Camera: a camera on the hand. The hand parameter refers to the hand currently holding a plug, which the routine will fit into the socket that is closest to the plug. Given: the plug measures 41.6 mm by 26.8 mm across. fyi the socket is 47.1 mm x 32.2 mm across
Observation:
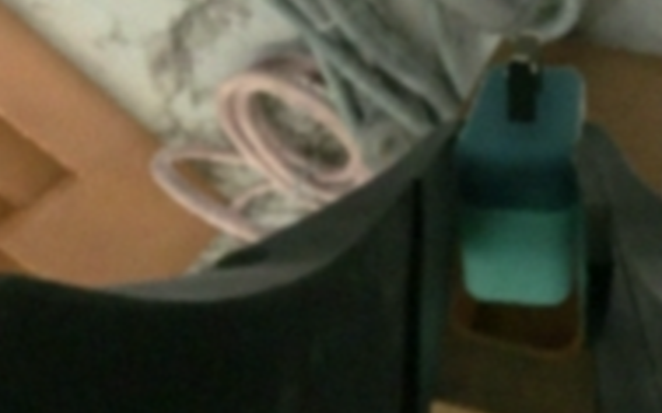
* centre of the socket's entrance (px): (534, 258)
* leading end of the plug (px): (527, 243)
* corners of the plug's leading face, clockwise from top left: (495, 190), (577, 196), (567, 310), (464, 302)
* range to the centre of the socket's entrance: 16.9 cm
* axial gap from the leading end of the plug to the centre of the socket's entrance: 4.4 mm
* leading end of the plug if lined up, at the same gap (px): (534, 248)
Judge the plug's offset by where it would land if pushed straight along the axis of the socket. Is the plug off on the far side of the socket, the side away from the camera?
Yes
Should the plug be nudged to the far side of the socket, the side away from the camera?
No
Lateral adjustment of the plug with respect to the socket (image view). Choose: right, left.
Right
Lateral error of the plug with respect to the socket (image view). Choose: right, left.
Left
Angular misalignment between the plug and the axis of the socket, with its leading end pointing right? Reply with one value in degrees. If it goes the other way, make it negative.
+1
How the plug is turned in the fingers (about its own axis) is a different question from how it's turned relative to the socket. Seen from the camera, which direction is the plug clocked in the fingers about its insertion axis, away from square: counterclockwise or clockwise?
clockwise
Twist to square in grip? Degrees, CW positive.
-5°
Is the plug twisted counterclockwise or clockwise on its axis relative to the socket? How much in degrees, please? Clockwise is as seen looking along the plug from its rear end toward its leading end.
9° counterclockwise
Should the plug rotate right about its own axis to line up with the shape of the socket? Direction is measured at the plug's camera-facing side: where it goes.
no
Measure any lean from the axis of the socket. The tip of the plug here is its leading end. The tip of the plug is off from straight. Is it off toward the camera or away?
toward
